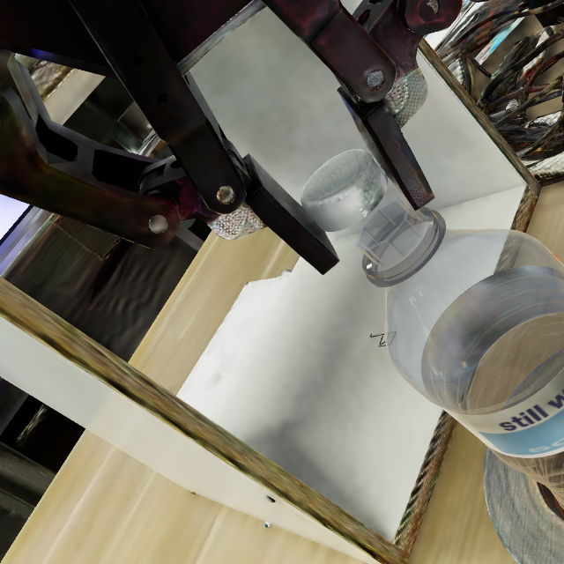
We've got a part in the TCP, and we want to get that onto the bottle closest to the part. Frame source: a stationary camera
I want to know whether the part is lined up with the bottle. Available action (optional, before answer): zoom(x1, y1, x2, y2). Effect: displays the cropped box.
zoom(320, 110, 470, 260)
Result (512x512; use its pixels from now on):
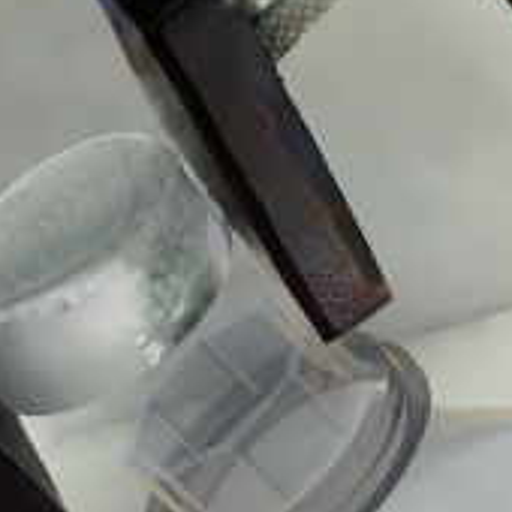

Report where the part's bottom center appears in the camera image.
(109, 313)

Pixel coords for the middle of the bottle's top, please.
(214, 387)

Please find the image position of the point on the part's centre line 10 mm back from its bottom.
(47, 234)

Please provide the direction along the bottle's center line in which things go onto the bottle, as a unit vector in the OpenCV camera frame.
[0.70, 0.60, 0.39]

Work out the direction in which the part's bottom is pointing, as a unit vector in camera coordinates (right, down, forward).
[0.61, 0.64, 0.47]

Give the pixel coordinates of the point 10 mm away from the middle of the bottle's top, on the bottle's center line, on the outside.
(141, 313)

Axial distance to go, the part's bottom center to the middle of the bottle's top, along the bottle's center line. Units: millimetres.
8.3 mm

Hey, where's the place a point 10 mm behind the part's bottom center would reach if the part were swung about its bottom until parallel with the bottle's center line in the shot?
(36, 240)

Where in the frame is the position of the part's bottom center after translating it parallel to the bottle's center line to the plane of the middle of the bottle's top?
(168, 371)

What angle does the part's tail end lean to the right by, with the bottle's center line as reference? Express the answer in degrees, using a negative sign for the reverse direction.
6.1

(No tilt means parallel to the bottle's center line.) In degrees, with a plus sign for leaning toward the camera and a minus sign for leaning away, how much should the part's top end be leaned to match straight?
-4.4°

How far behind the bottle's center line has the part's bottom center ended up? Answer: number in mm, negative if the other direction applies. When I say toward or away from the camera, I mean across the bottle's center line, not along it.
9.2
